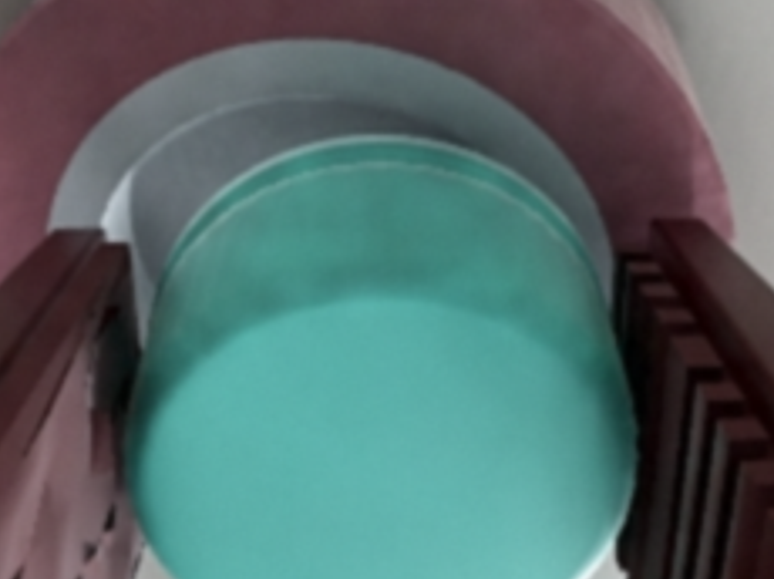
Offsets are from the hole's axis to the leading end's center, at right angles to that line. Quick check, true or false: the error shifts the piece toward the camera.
True
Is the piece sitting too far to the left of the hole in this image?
No
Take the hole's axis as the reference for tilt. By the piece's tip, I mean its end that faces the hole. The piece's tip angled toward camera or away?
away
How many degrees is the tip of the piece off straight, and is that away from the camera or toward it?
7°, away from the camera
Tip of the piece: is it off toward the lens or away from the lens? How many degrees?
Away from the lens, 7°
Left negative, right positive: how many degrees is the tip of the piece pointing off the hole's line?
-4°
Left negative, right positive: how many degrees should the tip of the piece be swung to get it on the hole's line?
4°
